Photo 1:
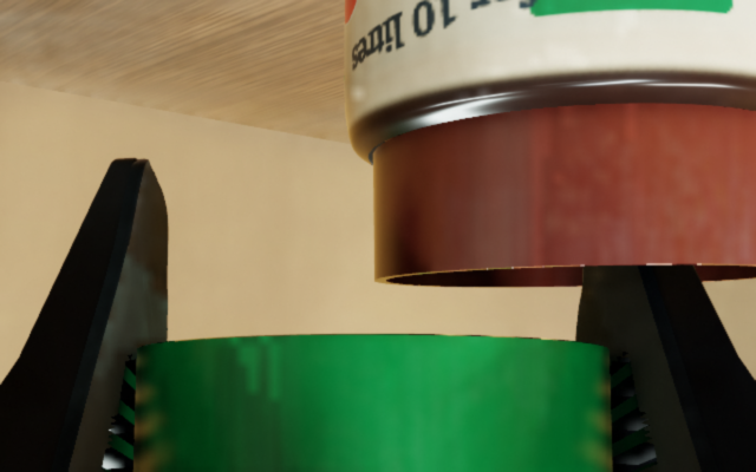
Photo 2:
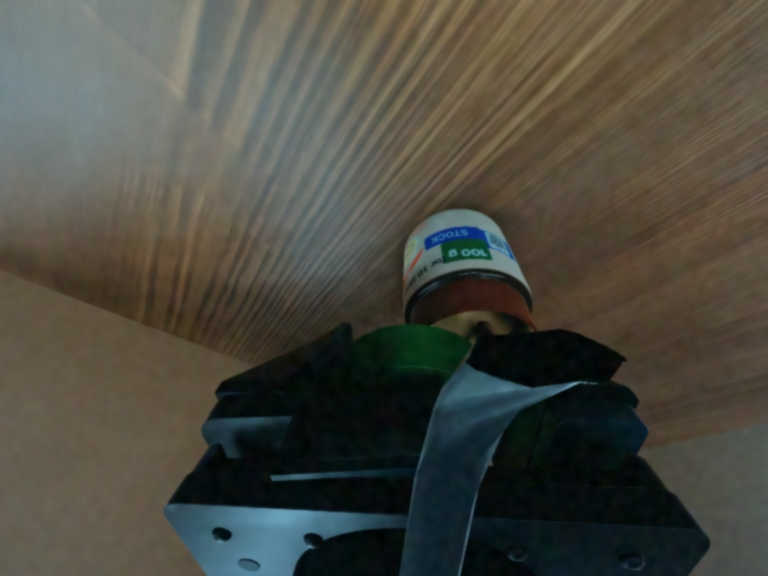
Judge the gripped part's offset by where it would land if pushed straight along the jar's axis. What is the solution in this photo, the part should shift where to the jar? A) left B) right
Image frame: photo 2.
B

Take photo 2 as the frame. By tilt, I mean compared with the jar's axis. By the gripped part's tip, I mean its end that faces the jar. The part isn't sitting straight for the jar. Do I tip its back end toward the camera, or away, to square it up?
Away

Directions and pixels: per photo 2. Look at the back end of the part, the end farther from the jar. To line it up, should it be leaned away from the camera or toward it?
Away
